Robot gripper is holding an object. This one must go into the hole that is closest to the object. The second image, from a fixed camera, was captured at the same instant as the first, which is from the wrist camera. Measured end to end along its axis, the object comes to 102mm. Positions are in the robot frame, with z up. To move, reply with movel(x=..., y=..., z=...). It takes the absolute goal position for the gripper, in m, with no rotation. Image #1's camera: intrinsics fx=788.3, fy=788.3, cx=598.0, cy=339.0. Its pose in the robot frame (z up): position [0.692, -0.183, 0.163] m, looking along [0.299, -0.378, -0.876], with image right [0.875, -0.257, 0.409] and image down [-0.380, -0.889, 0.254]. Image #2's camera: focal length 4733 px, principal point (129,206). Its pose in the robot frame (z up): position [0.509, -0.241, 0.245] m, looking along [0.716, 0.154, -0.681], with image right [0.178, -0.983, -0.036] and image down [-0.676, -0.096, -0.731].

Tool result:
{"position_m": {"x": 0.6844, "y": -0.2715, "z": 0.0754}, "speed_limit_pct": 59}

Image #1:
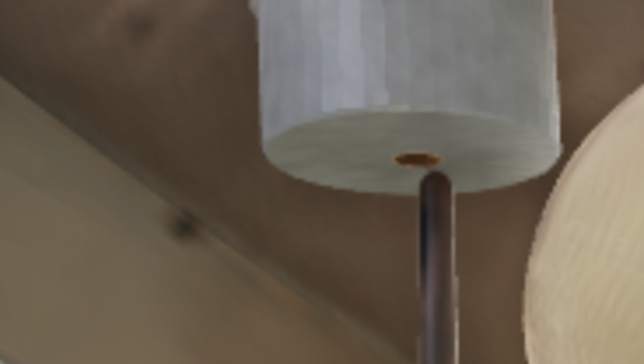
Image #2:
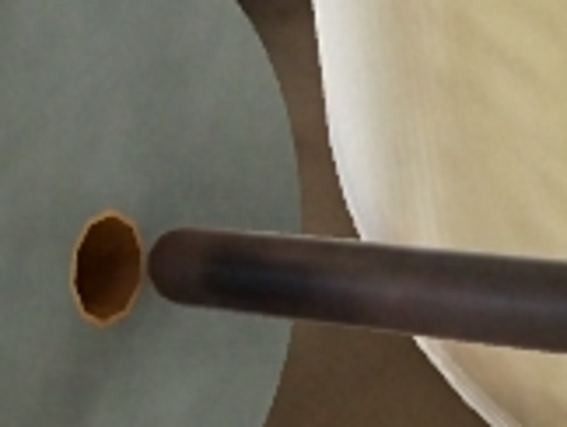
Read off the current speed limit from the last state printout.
59%
